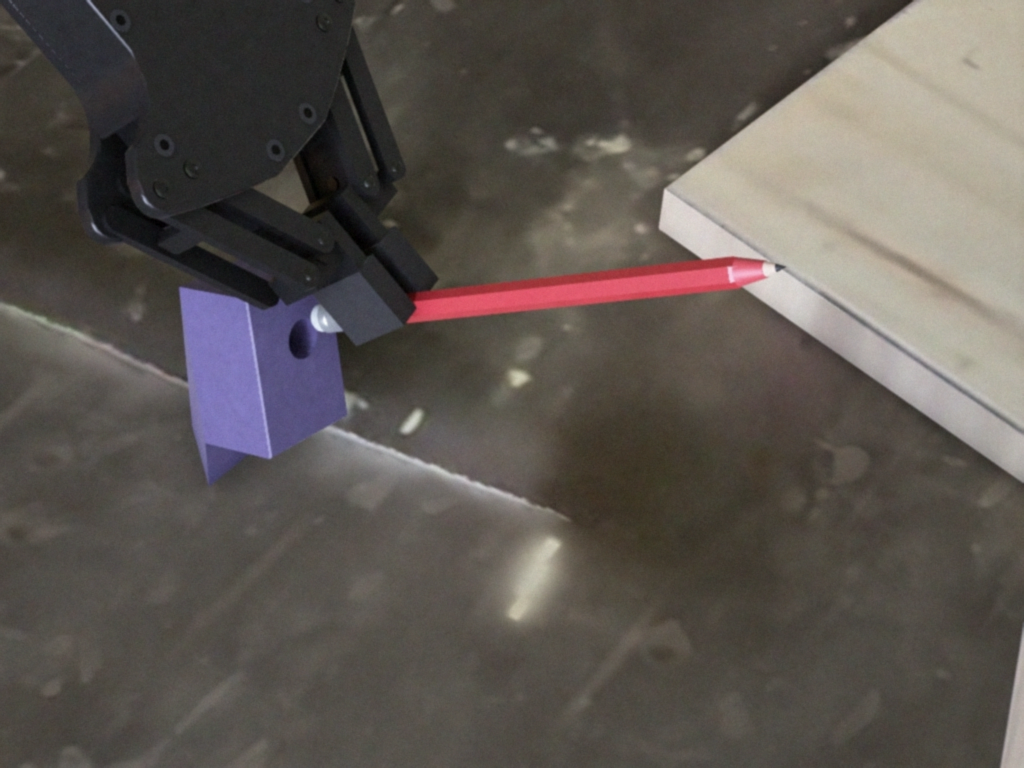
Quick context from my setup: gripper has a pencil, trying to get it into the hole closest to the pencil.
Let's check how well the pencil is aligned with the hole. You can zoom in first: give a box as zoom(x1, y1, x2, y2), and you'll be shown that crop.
zoom(220, 240, 360, 380)
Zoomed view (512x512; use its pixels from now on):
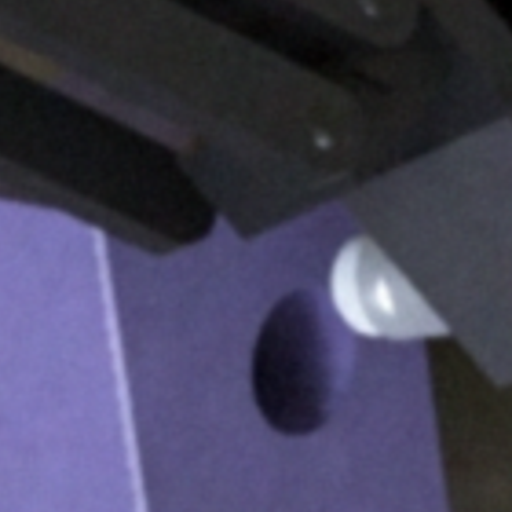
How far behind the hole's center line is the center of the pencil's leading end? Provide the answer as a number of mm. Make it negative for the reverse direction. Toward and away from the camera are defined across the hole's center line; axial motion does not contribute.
-4
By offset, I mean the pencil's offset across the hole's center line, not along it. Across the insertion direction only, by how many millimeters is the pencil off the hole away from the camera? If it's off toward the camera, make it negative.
-4 mm
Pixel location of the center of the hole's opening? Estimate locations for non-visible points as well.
[303, 361]
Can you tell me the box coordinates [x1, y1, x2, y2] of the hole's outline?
[250, 286, 355, 436]
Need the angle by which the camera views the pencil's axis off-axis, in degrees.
49°
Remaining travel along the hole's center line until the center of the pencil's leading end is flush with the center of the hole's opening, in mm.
7 mm
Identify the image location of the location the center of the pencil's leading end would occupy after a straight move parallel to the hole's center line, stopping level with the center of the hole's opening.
[276, 269]
